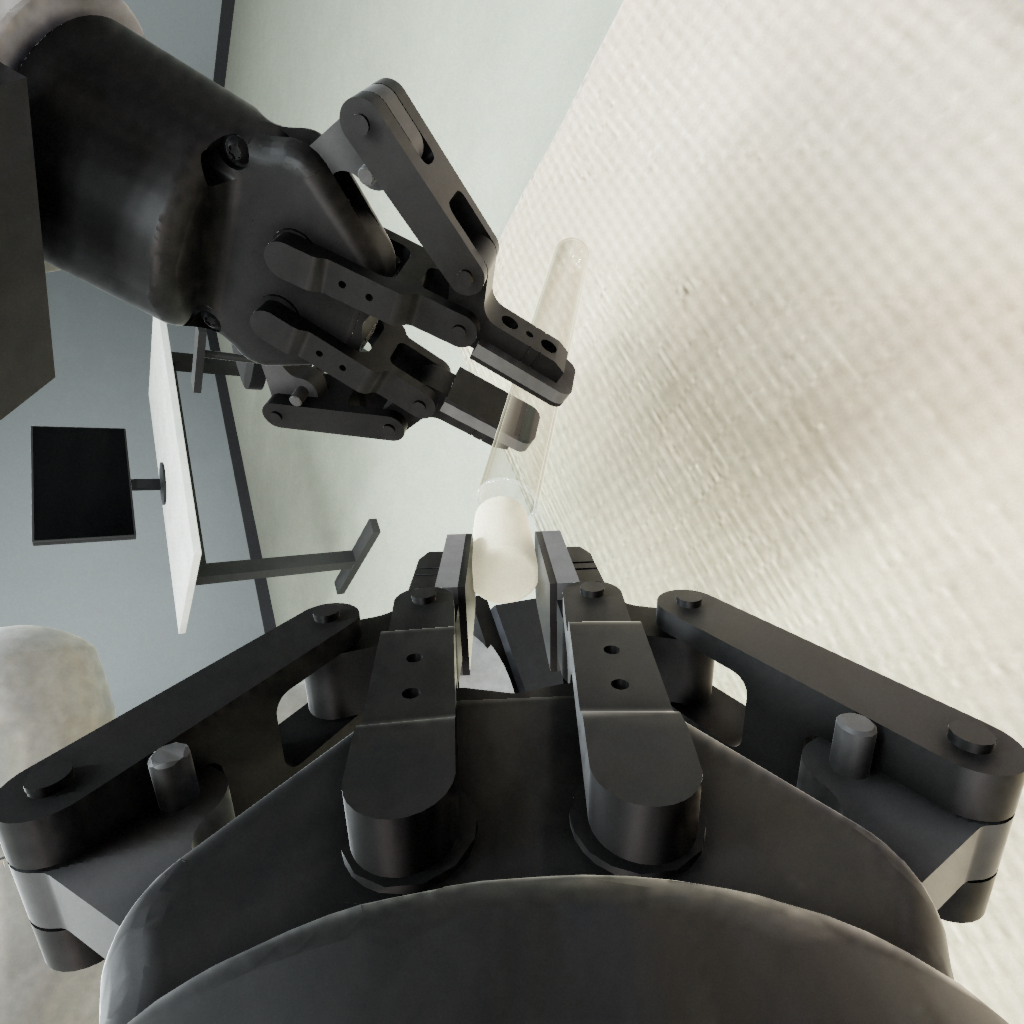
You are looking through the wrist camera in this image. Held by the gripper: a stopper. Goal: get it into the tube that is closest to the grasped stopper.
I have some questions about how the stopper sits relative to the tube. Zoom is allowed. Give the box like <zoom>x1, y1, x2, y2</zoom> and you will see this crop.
<zoom>390, 410, 610, 630</zoom>
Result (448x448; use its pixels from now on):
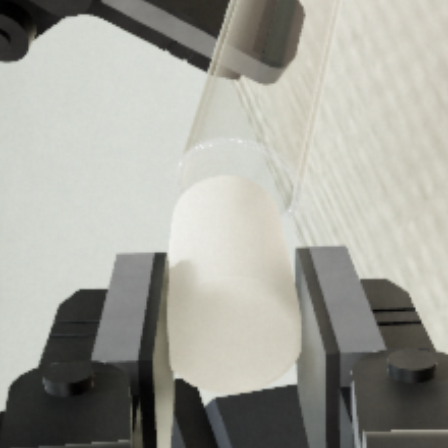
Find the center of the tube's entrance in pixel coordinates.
(237,189)
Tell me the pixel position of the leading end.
(226,218)
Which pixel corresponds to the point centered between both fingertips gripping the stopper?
(235,337)
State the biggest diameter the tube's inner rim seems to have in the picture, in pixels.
112 px
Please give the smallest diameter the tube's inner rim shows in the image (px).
78 px
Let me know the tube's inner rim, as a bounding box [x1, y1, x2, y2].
[182, 147, 293, 228]
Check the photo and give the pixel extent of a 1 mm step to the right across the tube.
6.4
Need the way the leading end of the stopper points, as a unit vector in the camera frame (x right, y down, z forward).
[-0.04, -0.53, 0.84]
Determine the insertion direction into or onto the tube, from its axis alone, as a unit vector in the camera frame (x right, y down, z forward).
[0.18, -0.71, 0.68]
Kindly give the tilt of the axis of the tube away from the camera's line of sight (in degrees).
46°
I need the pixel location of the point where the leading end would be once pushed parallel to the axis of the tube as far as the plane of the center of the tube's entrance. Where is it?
(234,186)
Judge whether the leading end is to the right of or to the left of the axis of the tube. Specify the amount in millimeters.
left, 1 mm
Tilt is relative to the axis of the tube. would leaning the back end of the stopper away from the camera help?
yes
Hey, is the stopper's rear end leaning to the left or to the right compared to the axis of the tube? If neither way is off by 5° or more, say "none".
right
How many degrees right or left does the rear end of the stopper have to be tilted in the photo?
10° left.
